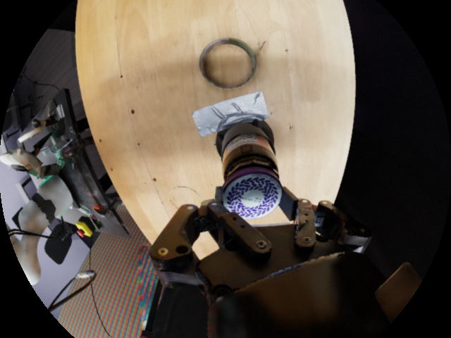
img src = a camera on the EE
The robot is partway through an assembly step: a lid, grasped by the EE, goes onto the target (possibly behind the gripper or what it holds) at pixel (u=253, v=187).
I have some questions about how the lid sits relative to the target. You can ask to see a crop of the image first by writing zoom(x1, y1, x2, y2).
zoom(210, 160, 310, 260)
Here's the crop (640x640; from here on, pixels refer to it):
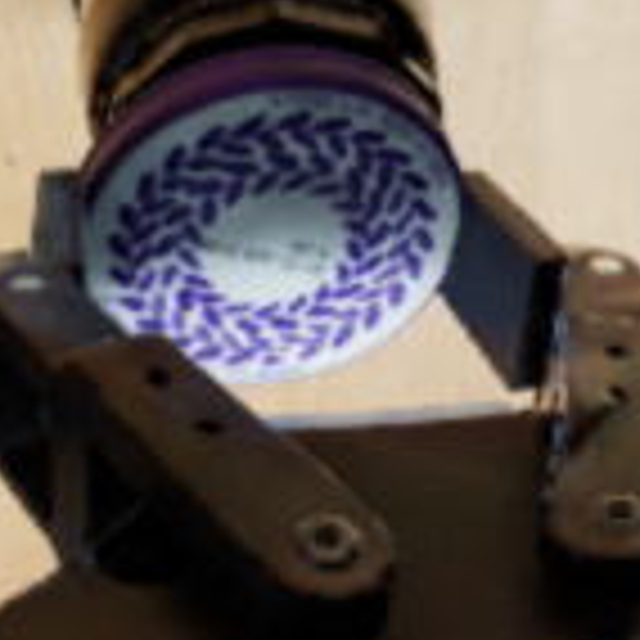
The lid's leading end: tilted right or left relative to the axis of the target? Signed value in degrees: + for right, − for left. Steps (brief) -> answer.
Leading end at (266, 217)
10 mm back along its center line: (275, 256)
If it were straight, that would be at (271, 257)
The difference has a component of 4.6 px right
At about 6.26 px/mm, that's 4.6 / 6.26 = 0.7 mm
Its back end leans asin(0.7 / 10) = 4° that way, so its leading end points left
Answer: -4
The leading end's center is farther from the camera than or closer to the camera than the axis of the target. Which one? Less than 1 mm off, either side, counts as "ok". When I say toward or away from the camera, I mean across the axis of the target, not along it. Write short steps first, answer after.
Leading end at (266, 217), target at (275, 176)
Gap along the axis ≈ 3.1 mm
Pushed straight on, it lands at (264, 206)
Its miss has a component of 27.3 px farther from the camera
Scale that way ≈ 4.66 px/mm
Offset = 27.3 / 4.66 = 5.9 mm
Answer: farther
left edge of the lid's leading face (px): (72, 253)
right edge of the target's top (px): (450, 149)
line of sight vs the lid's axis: 40 degrees
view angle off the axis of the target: 37 degrees
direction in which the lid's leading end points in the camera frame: [-0.02, -0.49, 0.87]
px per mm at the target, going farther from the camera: 4.8
